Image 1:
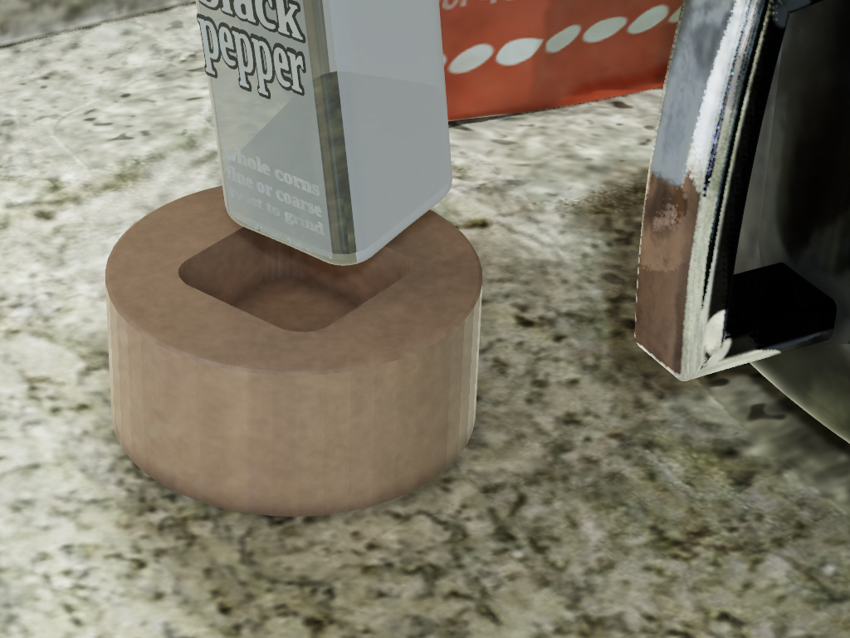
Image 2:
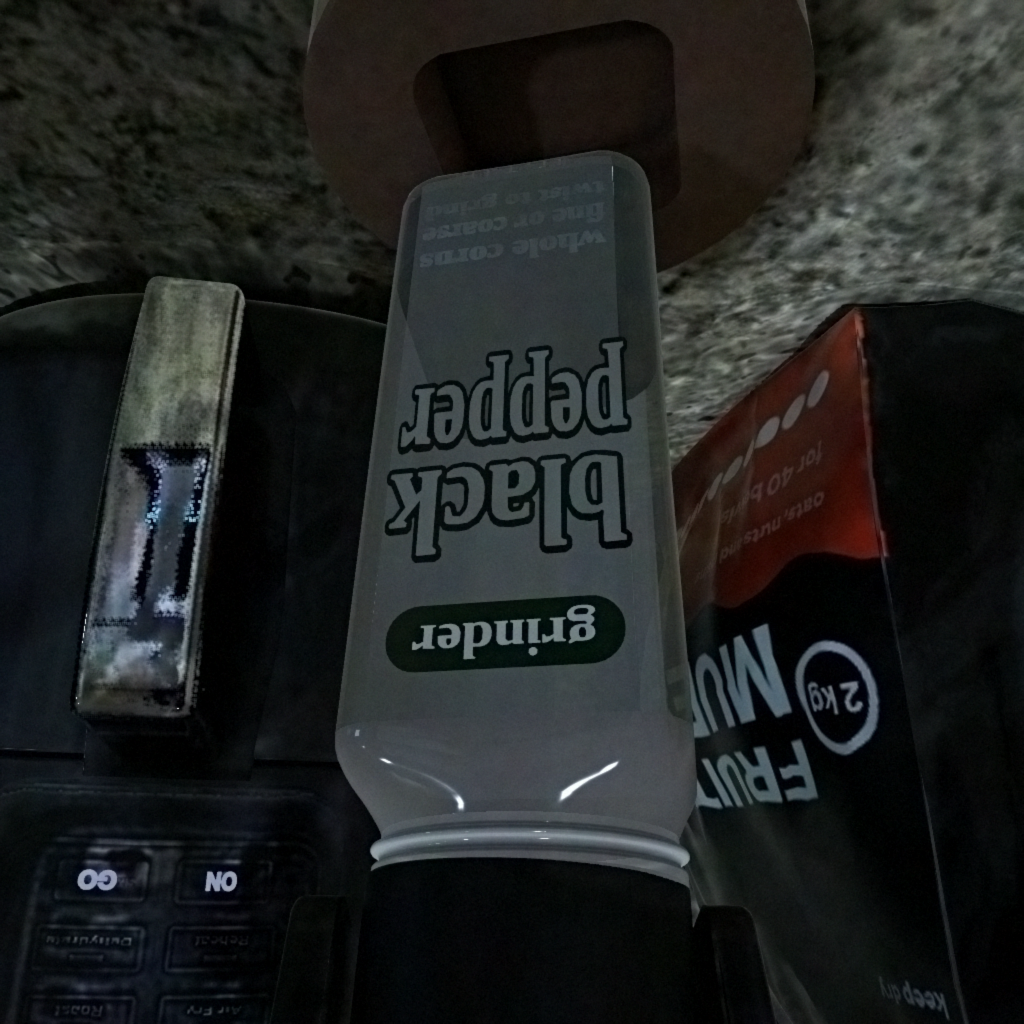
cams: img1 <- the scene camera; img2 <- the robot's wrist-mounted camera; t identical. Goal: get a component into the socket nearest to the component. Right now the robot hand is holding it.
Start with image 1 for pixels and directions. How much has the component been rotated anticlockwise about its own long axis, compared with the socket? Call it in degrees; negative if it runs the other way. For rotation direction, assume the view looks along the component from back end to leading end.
-0.9
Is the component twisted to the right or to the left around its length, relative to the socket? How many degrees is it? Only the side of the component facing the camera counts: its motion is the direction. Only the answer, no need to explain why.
0.9° left
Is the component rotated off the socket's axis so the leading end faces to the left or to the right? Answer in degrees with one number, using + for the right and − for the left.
6.2
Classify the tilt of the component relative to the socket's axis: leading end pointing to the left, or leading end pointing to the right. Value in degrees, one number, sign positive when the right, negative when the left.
6.2
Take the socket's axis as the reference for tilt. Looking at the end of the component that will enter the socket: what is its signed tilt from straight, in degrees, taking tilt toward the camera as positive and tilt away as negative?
-5.9°
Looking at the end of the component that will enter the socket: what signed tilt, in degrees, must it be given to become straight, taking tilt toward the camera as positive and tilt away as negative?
5.9°
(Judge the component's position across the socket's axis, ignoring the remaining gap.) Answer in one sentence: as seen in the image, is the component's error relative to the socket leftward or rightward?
Its error is rightward.
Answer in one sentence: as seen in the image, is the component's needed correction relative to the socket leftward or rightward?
Its needed correction is leftward.
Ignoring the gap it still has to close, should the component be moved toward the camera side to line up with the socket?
Yes
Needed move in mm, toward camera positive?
6.0 mm
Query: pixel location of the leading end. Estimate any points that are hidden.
x=339, y=205
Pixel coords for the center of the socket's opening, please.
x=294, y=268
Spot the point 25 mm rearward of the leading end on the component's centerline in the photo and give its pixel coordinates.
x=331, y=133
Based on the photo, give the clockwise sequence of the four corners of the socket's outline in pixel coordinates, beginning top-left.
x=162, y=273, x=283, y=203, x=425, y=263, x=306, y=340
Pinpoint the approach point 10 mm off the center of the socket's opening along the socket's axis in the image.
x=294, y=238
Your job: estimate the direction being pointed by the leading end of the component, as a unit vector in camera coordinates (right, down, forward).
[0.07, 0.78, 0.62]
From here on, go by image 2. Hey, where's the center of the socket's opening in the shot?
x=555, y=143
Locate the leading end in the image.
x=539, y=250
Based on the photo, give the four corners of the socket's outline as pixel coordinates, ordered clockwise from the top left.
x=398, y=62, x=673, y=9, x=683, y=209, x=469, y=240
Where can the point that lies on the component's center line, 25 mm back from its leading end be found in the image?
x=538, y=332
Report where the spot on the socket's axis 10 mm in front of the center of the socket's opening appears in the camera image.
x=555, y=178
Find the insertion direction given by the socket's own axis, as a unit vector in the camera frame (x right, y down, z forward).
[0.01, -0.93, 0.37]
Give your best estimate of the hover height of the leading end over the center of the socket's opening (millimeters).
17.9
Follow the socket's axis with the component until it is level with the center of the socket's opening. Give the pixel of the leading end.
x=539, y=188
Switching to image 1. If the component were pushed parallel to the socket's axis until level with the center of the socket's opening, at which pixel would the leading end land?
x=338, y=258
